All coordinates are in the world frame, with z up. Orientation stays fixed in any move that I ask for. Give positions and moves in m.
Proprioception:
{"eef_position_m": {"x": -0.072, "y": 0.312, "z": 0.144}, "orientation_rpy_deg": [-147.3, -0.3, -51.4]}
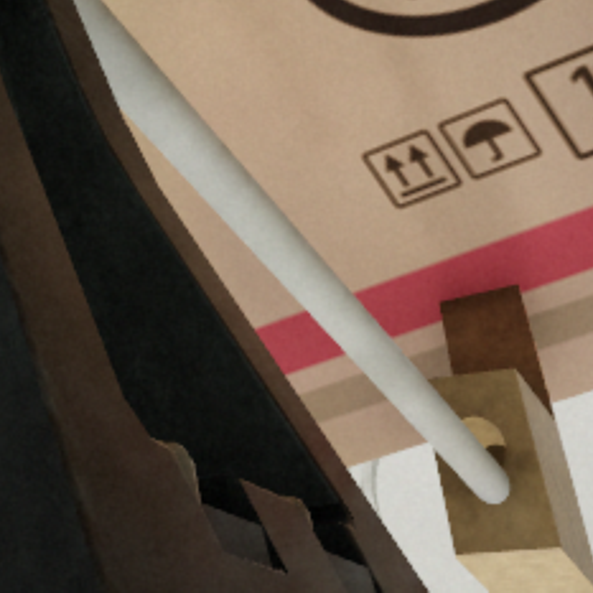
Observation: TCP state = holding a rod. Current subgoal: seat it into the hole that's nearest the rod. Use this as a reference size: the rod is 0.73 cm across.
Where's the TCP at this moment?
{"x": -0.072, "y": 0.312, "z": 0.144}
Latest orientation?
[-147.3, -0.3, -51.4]
